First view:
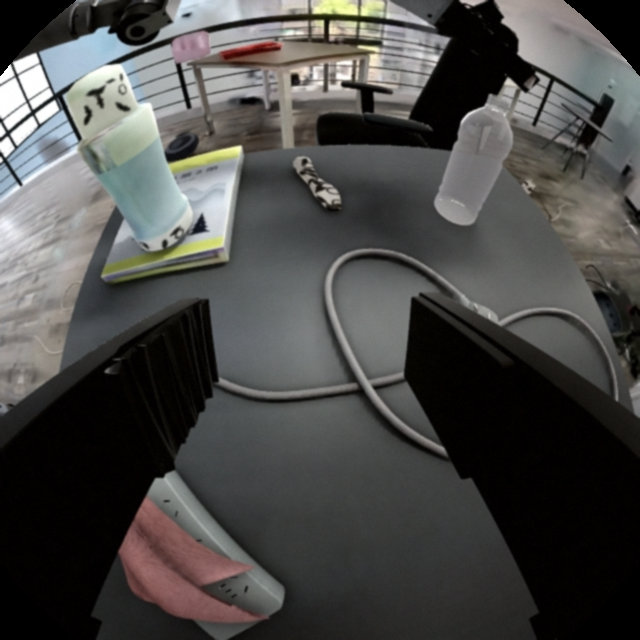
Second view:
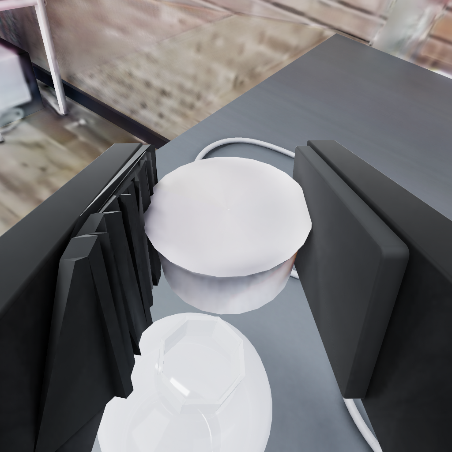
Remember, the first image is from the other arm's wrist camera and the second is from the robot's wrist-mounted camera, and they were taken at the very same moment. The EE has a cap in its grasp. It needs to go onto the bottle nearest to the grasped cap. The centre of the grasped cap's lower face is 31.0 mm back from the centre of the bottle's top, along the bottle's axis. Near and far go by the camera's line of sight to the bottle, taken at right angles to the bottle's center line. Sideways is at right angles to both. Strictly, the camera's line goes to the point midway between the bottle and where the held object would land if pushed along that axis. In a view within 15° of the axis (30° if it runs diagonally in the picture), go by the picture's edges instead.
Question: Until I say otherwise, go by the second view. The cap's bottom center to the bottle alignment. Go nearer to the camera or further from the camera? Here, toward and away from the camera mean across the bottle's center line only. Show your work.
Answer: The second view: bottom at x=227, y=255, bottle at x=202, y=356
The first view: bottom at x=517, y=82, bottle at x=499, y=98
Let g be the gap along the axis, d the offset away from the second view's camera, and s the offset to the right in the second view
s ≈ -1.8 mm
In the second view it looks 23.4 mm out along the axis: 0.32 g + 0.95 d + 0.03 s = 23.4
In the first view it looks 29.8 mm out along the axis: 0.99 g - 0.08 d - 0.13 s = 29.8
Solving: g = 31.0 mm, d = 14.2 mm
Answer: Nearer
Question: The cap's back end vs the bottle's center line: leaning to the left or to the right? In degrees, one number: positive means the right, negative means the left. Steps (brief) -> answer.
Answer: Bottom at x=227, y=255
10 mm back along its center line: x=227, y=227
If it were straight, that would be at x=234, y=229
The difference has a component of 7.8 px to the left
At about 4.53 px/mm, that's 7.8 / 4.53 = 1.7 mm
Its back end leans asin(1.7 / 10) = 10° that way, so its bottom points to the right
Answer: -10
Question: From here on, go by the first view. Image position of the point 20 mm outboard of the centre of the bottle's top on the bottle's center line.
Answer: x=504, y=84
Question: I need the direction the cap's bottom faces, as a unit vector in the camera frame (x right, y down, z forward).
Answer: [-0.15, 0.52, 0.84]
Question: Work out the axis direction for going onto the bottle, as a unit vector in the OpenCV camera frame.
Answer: [0.00, 0.46, 0.89]
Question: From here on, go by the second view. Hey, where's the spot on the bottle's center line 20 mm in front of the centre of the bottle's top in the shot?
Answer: x=211, y=329
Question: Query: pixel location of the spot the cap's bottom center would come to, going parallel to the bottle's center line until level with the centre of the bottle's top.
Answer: x=210, y=310
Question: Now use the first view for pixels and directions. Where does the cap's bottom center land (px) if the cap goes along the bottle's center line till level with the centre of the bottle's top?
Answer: x=509, y=104
